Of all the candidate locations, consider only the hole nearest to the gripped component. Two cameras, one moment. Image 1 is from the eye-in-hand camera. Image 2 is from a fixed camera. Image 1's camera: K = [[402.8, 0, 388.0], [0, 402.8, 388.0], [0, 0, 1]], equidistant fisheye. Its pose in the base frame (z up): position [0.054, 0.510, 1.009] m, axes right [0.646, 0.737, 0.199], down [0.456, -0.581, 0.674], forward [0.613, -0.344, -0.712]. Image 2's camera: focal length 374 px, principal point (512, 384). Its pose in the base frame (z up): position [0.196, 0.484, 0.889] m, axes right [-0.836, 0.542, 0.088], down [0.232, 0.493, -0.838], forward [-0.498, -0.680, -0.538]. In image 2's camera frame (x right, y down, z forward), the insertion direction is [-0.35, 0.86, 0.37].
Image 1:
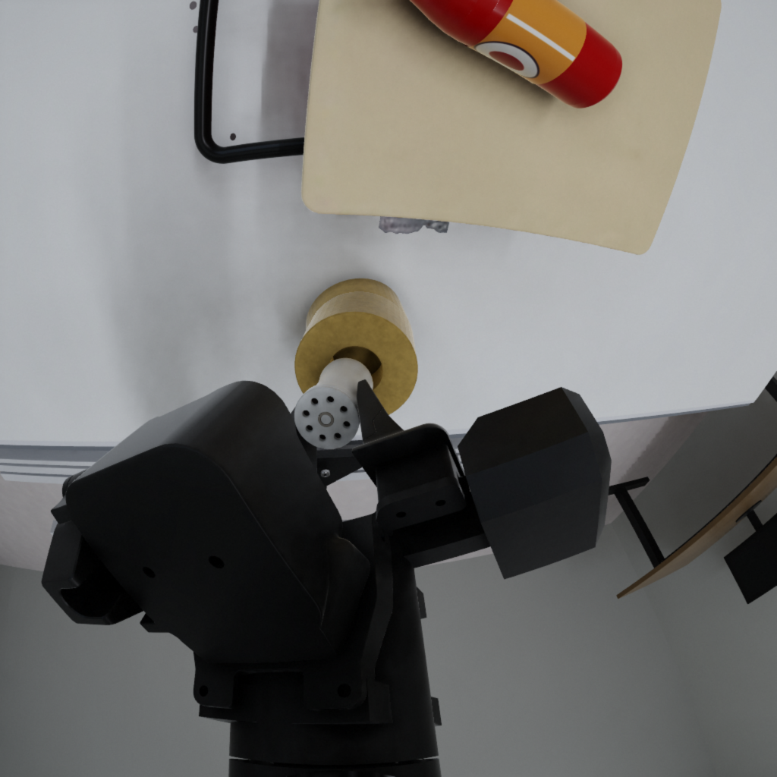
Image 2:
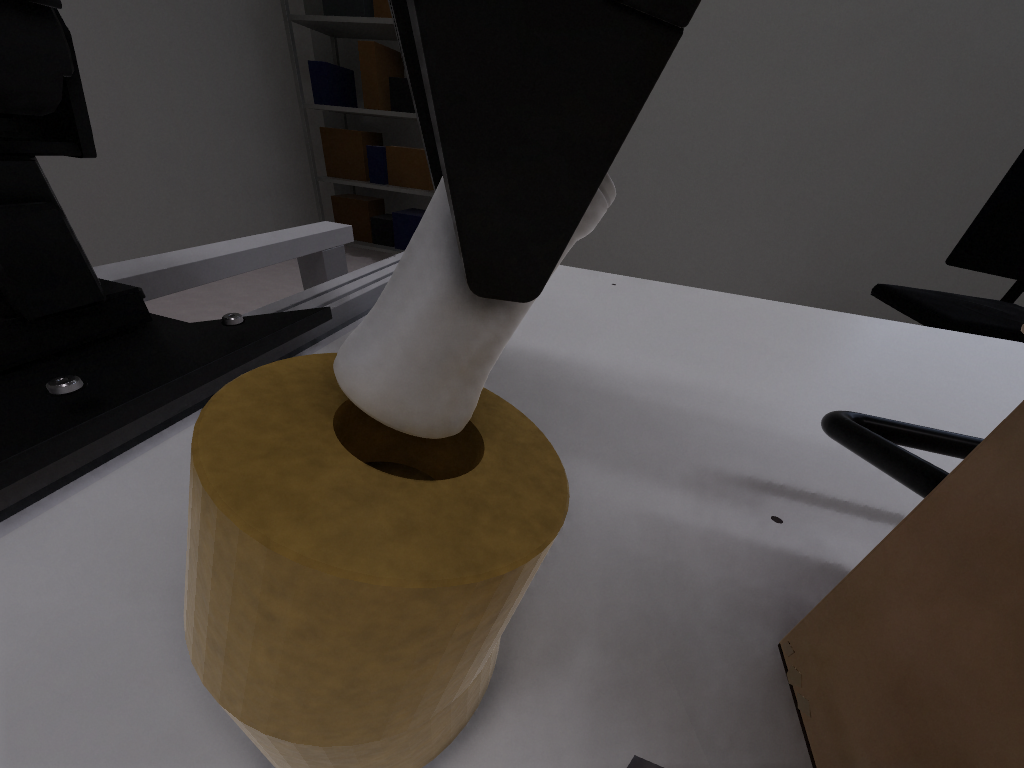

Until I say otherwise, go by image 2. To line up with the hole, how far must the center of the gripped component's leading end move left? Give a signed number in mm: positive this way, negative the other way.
-4.4
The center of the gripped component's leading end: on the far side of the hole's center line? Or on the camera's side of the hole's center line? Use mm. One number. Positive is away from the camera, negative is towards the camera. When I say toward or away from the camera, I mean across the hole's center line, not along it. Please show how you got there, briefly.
Image 2: leading end at (402, 394), hole at (414, 429)
Image 1: leading end at (346, 383), hole at (355, 371)
Let g be the gap along the axis, d the offset away from image 2's camera, and s the offset to the right in image 2
s ≈ -4.4 mm
In image 2 it looks 6.4 mm out along the axis: 0.84 g + 0.54 d + 0.02 s = 6.4
In image 1 it looks -3.9 mm across the axis (right is positive): -0.91 d - 0.4 s = -3.9
Solving: g = 3.7 mm, d = 6.2 mm
Answer: 6.2
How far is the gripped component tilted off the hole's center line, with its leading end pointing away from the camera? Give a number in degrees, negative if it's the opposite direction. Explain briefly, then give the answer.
If it were straight, the gripped component would be seen about 62° from end-on
It's seen about 63° from end-on
Its rear end leans 63 - 62 = 1° away from the camera, so its leading end points towards the camera
Answer: -1
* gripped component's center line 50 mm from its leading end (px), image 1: (328, 415)
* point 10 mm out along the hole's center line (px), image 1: (354, 379)
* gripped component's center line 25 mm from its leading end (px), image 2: (460, 296)
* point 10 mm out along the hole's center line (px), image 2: (427, 388)
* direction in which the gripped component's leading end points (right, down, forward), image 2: [-0.54, 0.79, 0.29]
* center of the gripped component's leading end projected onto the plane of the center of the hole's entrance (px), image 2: (398, 409)
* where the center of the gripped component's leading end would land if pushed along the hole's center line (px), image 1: (347, 380)
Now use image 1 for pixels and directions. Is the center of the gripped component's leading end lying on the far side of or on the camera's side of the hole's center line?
far side
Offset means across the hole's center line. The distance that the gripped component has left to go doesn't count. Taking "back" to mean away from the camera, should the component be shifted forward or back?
forward
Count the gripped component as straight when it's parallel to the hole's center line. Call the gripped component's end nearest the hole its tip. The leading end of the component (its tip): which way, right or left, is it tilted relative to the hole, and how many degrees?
Right, 6°
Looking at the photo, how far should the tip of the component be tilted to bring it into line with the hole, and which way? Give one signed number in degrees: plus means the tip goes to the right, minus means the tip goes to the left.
-6°
